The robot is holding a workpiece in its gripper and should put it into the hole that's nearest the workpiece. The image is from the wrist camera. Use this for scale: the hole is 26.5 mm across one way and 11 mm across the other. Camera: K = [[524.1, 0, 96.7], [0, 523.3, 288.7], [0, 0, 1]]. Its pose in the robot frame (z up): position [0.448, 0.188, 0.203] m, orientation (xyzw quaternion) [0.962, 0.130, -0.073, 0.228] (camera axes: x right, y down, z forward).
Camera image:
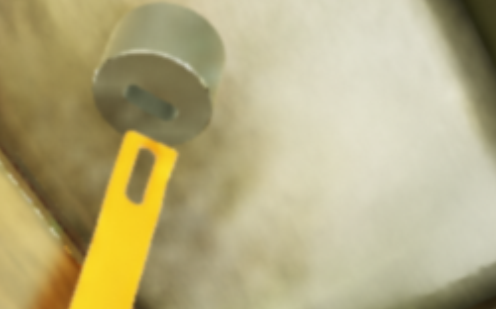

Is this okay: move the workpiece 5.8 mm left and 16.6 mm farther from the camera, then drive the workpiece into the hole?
No. Turn the workpiece 6° clockwise, as seen from its tail end. Then make that move, and push it straight in.
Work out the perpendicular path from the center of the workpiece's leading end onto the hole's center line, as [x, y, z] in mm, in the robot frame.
[-7.3, -12.4, -10.1]
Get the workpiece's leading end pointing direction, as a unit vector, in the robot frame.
[-0.01, 0.62, -0.78]
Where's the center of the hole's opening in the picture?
[150, 103]
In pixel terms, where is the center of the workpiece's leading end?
[151, 142]
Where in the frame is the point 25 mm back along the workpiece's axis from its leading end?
[136, 192]
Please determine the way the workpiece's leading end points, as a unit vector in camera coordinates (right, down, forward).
[0.28, -0.87, 0.41]
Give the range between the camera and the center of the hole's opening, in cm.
25.3 cm
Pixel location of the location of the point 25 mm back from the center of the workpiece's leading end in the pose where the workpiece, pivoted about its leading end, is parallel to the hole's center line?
[135, 192]
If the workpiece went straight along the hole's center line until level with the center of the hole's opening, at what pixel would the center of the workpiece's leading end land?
[172, 80]
